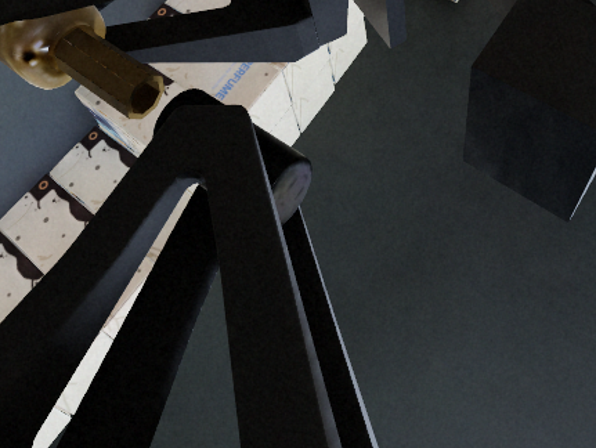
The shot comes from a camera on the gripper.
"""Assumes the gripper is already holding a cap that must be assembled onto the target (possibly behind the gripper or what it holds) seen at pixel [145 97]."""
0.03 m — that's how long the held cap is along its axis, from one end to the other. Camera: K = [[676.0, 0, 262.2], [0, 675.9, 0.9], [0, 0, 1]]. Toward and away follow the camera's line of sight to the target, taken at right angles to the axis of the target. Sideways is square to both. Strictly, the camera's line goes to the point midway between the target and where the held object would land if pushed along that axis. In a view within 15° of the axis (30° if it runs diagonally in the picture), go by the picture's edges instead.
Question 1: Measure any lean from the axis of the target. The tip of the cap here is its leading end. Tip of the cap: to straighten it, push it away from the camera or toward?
Toward
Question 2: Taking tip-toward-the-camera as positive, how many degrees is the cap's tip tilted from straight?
-3 degrees
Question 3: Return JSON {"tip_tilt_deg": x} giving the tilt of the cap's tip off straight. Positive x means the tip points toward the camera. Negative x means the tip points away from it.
{"tip_tilt_deg": -3}
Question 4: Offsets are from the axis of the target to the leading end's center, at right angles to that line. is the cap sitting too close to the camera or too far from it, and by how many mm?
too close to the camera, 6.7 mm
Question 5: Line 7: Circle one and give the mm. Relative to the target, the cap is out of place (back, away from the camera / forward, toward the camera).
Forward, toward the camera, 6.7 mm
